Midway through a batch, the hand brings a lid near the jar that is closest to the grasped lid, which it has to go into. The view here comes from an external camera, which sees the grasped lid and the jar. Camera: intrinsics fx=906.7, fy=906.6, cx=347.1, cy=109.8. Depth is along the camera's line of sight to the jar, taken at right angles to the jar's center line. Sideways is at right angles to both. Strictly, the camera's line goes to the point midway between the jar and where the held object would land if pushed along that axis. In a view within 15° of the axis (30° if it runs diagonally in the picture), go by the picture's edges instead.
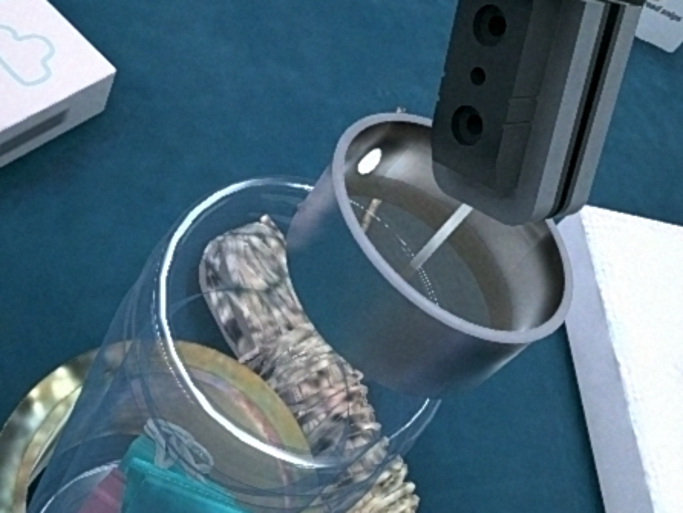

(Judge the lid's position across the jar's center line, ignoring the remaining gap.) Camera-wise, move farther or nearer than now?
Nearer
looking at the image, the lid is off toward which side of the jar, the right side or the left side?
the right side
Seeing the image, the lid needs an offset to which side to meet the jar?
The left
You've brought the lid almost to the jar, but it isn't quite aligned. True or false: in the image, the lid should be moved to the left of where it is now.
True
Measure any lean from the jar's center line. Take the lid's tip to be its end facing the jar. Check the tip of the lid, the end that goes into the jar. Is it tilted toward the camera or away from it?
Toward the camera
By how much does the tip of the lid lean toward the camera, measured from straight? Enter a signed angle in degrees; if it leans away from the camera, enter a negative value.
11°
